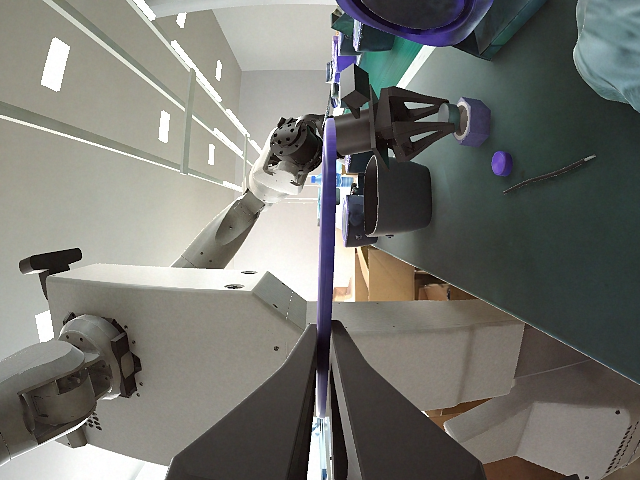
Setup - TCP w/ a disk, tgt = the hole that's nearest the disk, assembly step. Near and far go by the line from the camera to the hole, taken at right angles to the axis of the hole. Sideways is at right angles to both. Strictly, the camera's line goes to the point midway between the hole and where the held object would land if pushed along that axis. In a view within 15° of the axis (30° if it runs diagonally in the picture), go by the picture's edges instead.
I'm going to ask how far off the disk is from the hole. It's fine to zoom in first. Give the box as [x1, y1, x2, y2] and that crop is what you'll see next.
[400, 60, 500, 160]
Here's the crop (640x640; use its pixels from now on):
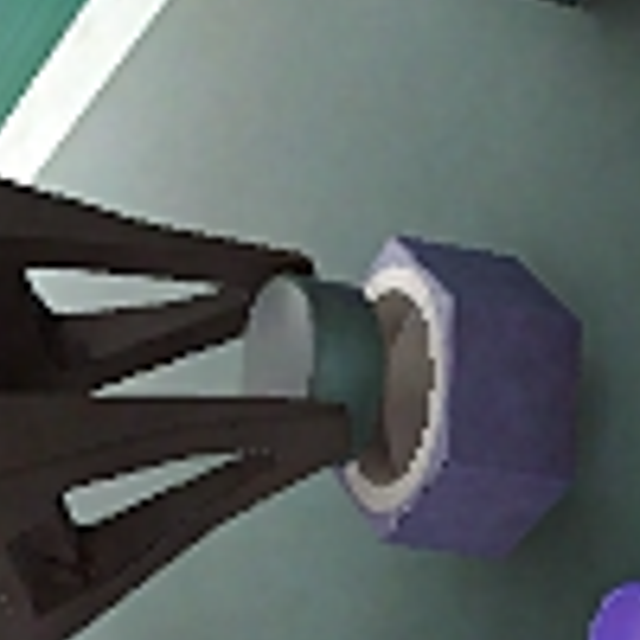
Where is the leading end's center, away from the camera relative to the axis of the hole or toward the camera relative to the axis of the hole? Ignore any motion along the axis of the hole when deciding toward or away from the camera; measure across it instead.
away
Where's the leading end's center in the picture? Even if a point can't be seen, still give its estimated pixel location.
(343, 376)
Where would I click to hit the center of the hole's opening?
(387, 387)
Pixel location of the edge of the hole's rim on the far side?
(345, 381)
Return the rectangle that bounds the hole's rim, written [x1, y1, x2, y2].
[345, 288, 432, 487]
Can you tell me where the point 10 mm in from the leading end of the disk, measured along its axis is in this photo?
(298, 370)
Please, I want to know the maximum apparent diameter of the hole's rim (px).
200
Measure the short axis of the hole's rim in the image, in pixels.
86
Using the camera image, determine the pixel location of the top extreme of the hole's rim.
(395, 288)
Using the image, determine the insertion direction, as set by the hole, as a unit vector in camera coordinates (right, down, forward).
[1.00, 0.02, 0.03]
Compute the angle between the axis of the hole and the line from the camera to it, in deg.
64
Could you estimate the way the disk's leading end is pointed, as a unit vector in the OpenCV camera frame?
[1.00, 0.02, 0.04]
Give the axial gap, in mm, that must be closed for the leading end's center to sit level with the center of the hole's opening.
1.1 mm
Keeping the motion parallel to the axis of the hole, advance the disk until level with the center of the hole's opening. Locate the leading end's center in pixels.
(347, 377)
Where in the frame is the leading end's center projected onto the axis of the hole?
(382, 387)
